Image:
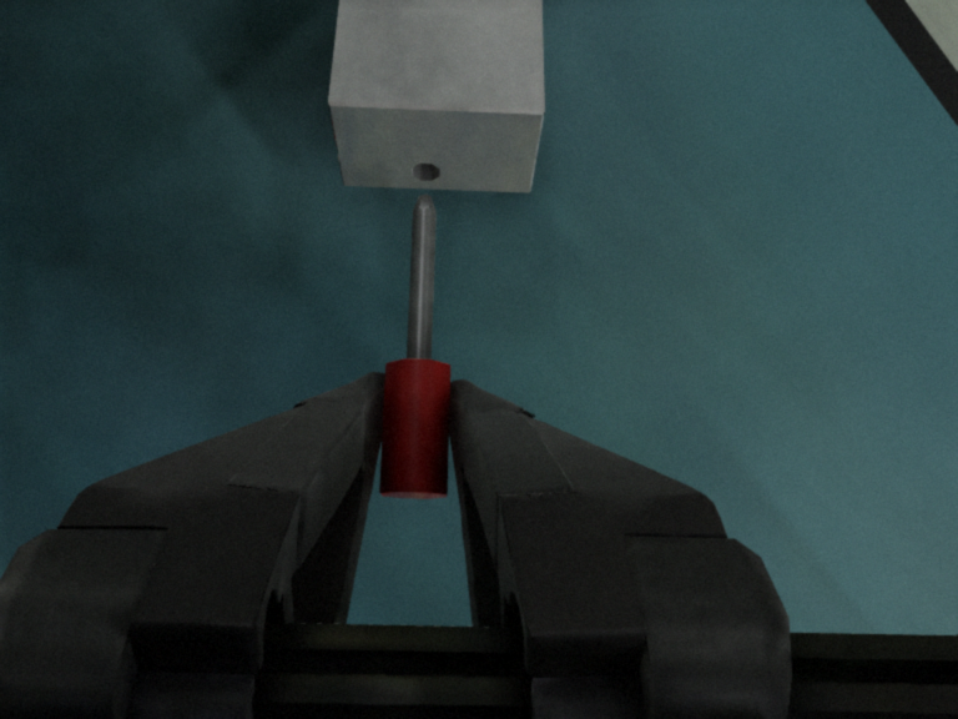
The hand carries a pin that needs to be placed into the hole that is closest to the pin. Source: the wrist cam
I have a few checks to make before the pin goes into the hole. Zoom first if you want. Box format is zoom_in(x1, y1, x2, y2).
zoom_in(270, 90, 540, 360)
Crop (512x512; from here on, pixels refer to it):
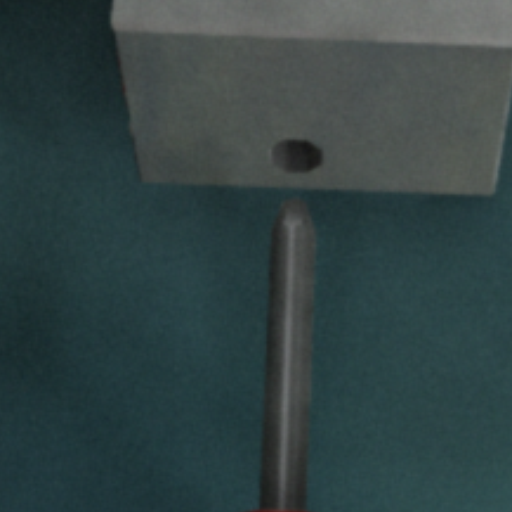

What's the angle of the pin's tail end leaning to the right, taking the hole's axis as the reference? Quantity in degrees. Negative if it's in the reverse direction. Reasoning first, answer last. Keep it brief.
Leading end at (294, 202)
30 mm back along its center line: (285, 454)
If it were straight, that would be at (283, 438)
The difference has a component of 2.5 px to the right
At about 9.32 px/mm, that's 2.5 / 9.32 = 0.3 mm
Its tail end leans asin(0.3 / 30) = 1° that way, so its leading end points to the left
Final answer: 1

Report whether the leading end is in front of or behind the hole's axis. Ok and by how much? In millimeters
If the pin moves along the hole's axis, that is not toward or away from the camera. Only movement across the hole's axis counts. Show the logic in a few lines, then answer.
Leading end at (294, 202), hole at (295, 156)
Gap along the axis ≈ 11.4 mm
Pushed straight in, it lands at (298, 120)
Its miss has a component of 36.4 px toward the viewer
Scale that way ≈ 5.23 px/mm
Offset = 36.4 / 5.23 = 7.0 mm
Final answer: 7.0 mm in front

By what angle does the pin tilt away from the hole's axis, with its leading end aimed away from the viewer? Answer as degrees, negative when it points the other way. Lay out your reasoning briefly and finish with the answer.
Leading end at (294, 202)
30 mm back along its center line: (285, 454)
If it were straight, that would be at (283, 438)
The difference has a component of 18.1 px away from the viewer
At about 4.08 px/mm, that's 18.1 / 4.08 = 4.4 mm
Its tail end leans asin(4.4 / 30) = 8° that way, so its leading end points toward the viewer
Final answer: -8
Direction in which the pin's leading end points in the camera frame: [0.02, -0.97, 0.26]
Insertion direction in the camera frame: [0.01, -0.92, 0.40]
